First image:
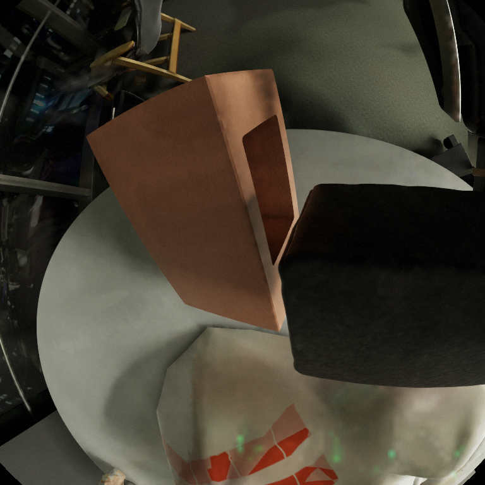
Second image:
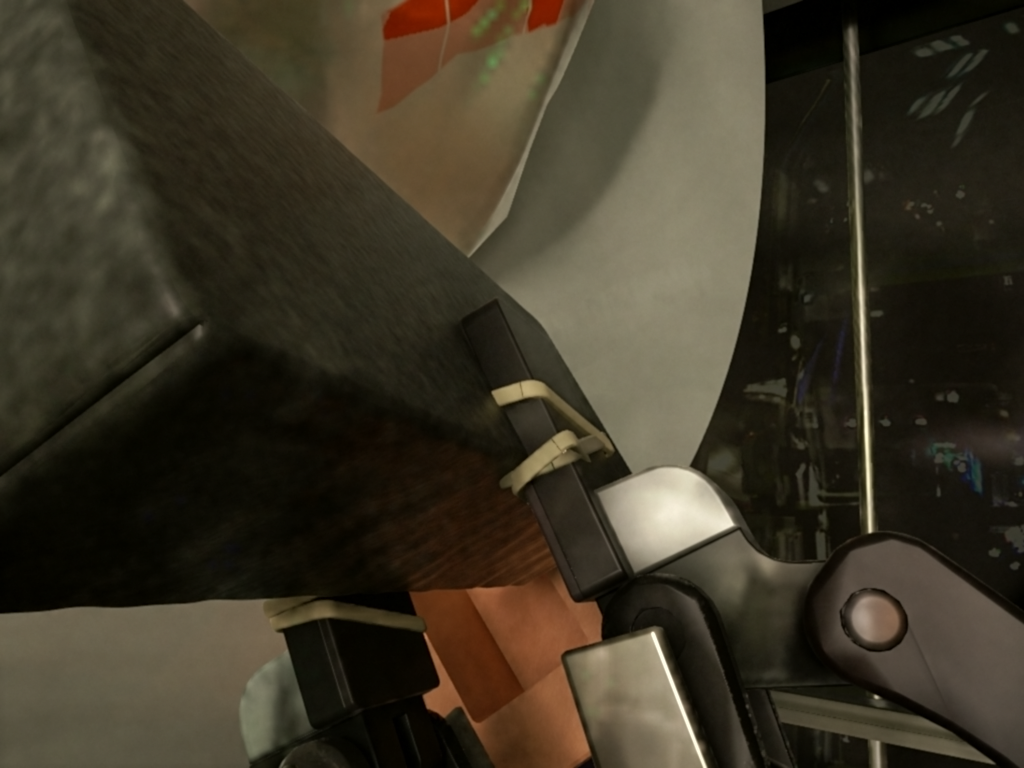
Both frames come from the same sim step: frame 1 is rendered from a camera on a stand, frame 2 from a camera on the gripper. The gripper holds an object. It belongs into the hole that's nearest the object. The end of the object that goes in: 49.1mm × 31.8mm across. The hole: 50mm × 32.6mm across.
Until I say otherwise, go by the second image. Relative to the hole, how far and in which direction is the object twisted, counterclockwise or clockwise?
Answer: It's twisted 6° clockwise.

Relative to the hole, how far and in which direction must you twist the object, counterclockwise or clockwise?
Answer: Twist it 6° counterclockwise.

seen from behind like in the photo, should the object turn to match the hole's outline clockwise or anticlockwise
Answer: anticlockwise

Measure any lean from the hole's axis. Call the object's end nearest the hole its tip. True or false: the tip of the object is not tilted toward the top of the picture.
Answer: False

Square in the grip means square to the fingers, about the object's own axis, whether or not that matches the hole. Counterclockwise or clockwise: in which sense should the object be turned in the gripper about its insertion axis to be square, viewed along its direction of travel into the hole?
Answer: Clockwise

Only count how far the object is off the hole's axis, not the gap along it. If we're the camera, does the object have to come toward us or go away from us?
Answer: away from us

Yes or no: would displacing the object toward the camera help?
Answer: No

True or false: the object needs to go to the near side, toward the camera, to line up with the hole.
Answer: False

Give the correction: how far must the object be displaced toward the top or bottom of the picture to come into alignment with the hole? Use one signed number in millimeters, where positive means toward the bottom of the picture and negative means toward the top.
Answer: +33.1 mm
